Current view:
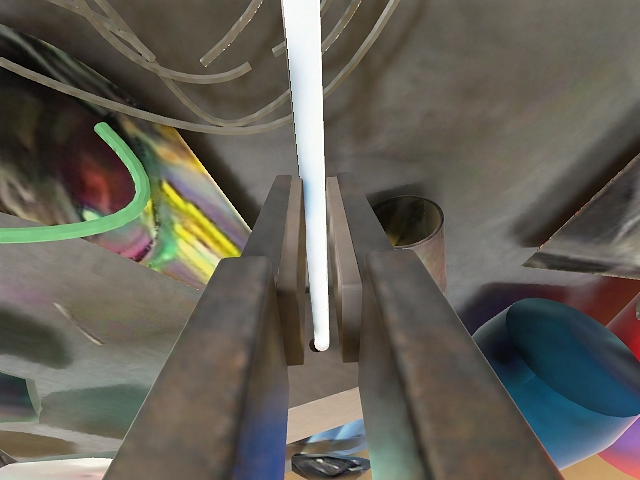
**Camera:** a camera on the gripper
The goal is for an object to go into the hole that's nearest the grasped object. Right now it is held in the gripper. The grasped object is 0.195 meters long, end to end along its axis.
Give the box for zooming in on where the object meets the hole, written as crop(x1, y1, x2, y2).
crop(260, 300, 360, 400)
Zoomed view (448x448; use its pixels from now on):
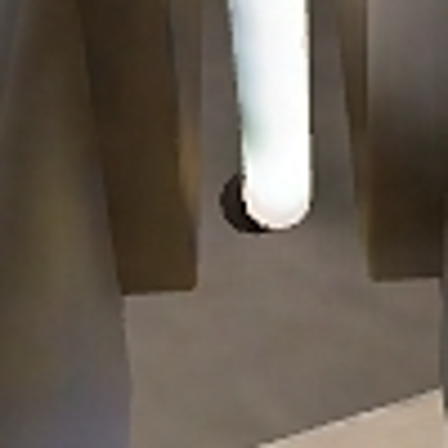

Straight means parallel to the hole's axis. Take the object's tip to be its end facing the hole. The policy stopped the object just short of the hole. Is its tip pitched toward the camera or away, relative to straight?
Its tip is pitched away from the camera.

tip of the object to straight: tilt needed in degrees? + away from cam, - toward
-1.9°

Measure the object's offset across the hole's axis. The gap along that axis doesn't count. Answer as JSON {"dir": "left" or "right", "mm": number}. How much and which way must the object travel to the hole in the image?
{"dir": "left", "mm": 2.7}

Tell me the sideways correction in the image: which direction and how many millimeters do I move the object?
Left, 2.7 mm
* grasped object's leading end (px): (278, 199)
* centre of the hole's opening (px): (255, 200)
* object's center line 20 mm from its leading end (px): (272, 109)
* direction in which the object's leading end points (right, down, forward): [0.04, 0.73, 0.68]
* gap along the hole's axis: 1.0 mm
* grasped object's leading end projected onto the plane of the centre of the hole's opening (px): (278, 203)
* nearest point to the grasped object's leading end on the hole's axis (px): (255, 196)
